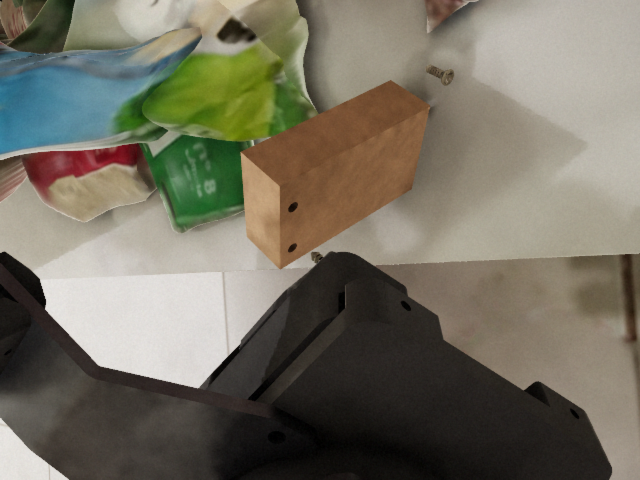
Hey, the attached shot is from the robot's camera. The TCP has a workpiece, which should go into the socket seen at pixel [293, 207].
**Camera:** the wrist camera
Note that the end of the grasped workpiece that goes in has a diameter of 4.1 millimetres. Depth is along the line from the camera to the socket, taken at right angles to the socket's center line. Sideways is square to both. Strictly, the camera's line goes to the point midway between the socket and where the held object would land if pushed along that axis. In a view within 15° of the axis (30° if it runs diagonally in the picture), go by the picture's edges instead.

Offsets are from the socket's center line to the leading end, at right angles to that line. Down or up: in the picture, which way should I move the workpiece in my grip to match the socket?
up

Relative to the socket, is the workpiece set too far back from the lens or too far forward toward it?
Too far forward toward the lens, 4 mm.

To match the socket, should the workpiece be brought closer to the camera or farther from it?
Farther

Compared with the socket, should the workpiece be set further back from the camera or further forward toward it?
Further back
